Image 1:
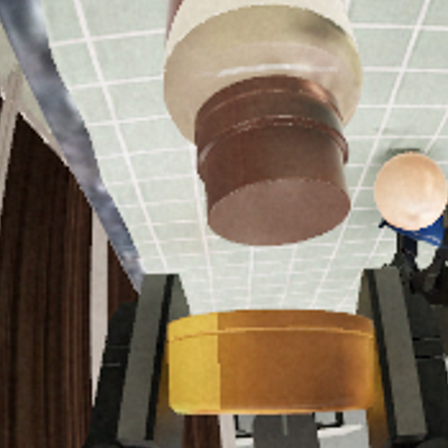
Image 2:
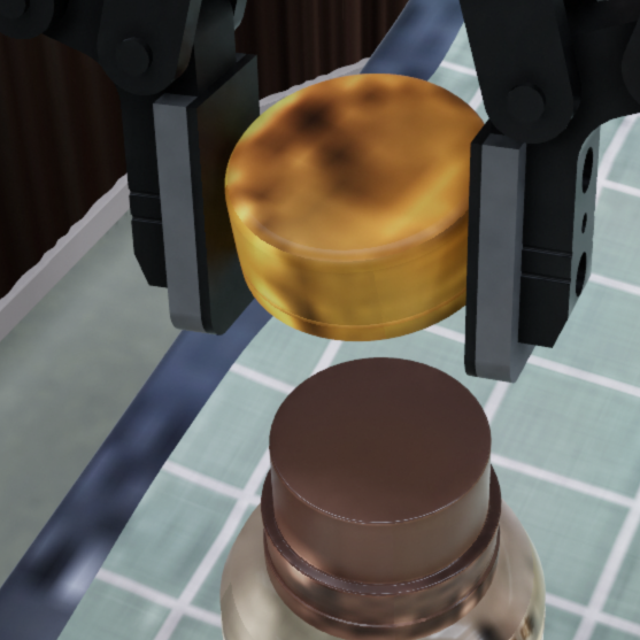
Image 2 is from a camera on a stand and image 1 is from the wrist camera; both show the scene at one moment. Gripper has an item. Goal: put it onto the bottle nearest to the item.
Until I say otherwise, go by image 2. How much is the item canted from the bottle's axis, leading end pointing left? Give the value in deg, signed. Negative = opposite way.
-7
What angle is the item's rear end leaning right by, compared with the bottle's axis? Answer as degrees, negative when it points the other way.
-7
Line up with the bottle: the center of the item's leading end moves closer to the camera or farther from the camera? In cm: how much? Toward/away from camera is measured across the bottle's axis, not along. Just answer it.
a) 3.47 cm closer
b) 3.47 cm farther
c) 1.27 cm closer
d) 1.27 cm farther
c
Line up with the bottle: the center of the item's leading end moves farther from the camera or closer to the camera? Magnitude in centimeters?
Closer, 1.27 cm
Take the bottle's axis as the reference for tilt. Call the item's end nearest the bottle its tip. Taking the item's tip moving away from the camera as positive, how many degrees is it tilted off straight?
4°
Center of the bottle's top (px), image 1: (279, 217)
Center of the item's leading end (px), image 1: (270, 327)
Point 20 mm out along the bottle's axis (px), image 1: (290, 297)
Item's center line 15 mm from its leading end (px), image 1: (272, 404)
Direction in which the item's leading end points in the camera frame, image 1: [-0.02, -0.96, 0.26]
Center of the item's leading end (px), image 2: (372, 239)
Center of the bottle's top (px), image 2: (380, 435)
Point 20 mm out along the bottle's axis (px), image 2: (380, 345)
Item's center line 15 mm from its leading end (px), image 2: (359, 168)
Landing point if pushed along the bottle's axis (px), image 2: (373, 375)
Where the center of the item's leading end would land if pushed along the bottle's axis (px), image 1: (255, 195)
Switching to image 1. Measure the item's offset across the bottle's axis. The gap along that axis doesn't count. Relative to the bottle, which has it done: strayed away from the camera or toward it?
toward
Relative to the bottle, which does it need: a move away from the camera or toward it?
away
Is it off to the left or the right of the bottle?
left
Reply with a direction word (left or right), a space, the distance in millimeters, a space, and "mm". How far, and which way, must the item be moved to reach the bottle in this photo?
right 4.8 mm
